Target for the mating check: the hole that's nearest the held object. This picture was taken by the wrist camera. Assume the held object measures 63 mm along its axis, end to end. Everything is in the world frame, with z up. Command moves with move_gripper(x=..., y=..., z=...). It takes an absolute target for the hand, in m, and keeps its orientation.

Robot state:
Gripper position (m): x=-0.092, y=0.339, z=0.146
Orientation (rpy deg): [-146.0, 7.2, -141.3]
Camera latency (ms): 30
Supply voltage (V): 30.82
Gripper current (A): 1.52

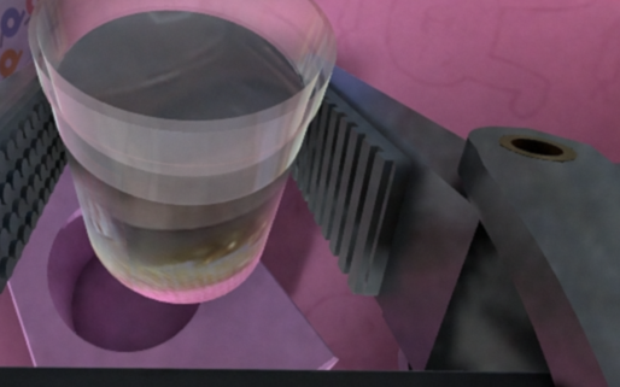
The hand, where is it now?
x=-0.092, y=0.339, z=0.146
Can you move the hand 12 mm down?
move_gripper(x=-0.092, y=0.339, z=0.134)
